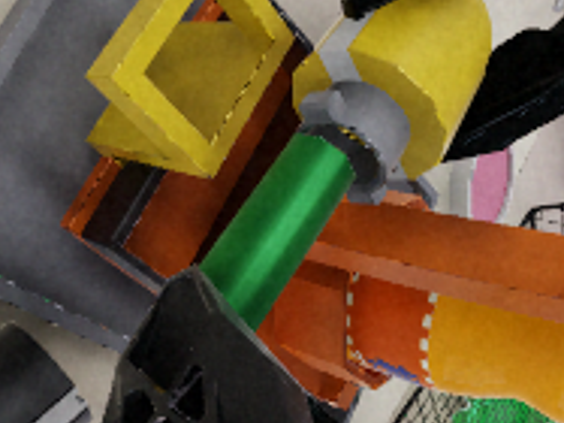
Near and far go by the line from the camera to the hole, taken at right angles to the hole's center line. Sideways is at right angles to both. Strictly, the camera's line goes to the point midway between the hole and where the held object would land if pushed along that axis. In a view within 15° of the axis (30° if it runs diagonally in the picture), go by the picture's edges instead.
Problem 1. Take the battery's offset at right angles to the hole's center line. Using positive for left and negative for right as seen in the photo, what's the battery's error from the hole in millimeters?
+2.6 mm
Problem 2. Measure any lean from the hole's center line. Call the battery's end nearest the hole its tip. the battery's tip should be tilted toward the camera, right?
no
